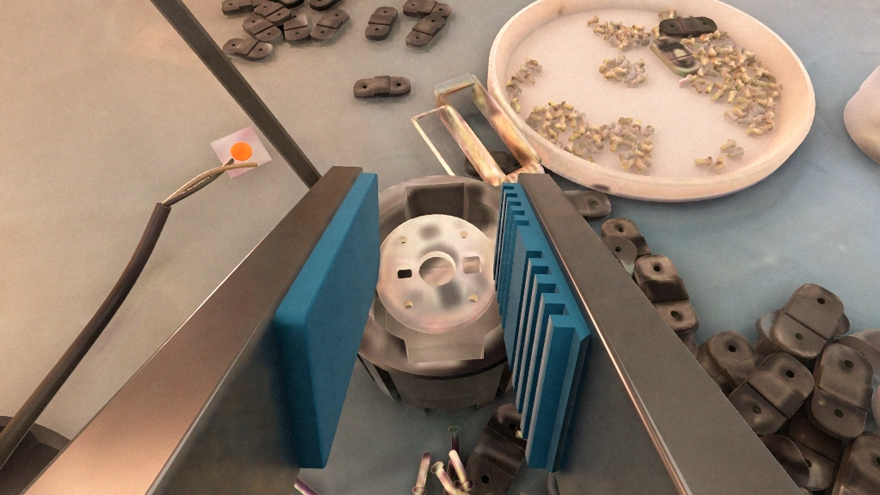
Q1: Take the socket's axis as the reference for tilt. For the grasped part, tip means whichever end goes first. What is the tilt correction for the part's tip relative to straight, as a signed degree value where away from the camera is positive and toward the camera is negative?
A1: -6°

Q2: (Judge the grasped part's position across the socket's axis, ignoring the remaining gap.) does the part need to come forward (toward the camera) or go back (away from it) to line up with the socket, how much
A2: back, 4.0 mm

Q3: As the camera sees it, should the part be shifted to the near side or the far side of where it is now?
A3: the far side

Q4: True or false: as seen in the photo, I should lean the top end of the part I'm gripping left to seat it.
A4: True

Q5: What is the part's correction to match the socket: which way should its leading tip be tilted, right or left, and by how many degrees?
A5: Right, 3 degrees

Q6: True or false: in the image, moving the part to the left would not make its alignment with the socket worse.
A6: False
